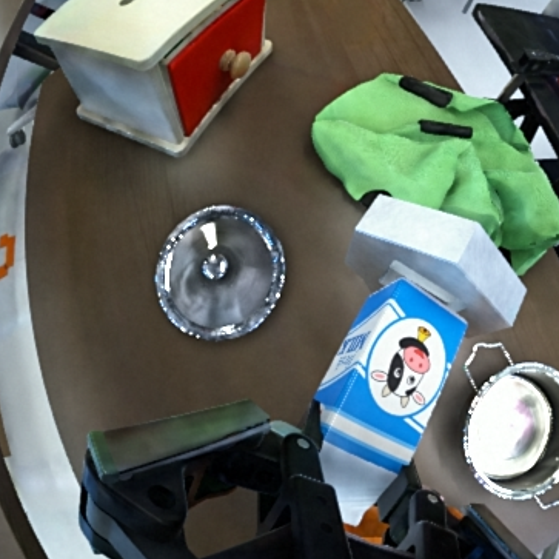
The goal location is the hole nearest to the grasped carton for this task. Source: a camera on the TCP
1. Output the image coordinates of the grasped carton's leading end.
(417, 306)

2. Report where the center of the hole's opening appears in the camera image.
(419, 292)

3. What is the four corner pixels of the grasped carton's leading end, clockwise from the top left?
(370, 293), (404, 273), (470, 321), (427, 332)

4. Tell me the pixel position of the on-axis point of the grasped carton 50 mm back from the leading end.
(372, 398)

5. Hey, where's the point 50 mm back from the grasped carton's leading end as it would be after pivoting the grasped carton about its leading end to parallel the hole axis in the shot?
(367, 397)

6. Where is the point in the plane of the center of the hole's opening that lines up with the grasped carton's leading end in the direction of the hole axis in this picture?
(424, 294)

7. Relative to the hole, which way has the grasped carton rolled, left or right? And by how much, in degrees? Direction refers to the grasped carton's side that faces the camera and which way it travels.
right, 11°

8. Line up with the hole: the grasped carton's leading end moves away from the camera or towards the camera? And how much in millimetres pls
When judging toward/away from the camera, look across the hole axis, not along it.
Hard to tell from this view: somewhere between 1.0 mm towards and 9.0 mm away. A closer look or another angle would help.

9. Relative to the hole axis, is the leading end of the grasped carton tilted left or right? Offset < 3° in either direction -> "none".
none

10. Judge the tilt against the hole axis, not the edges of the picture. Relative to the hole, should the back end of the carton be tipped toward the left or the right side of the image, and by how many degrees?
Toward the left side, 2 degrees

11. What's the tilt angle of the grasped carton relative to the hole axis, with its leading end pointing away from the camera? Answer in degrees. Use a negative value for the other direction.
8

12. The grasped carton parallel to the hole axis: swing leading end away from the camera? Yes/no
no

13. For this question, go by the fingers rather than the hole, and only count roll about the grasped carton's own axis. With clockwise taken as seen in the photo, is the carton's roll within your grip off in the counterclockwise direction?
No

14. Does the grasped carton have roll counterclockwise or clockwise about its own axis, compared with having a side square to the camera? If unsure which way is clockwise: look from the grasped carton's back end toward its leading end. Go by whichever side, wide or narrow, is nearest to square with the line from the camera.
clockwise
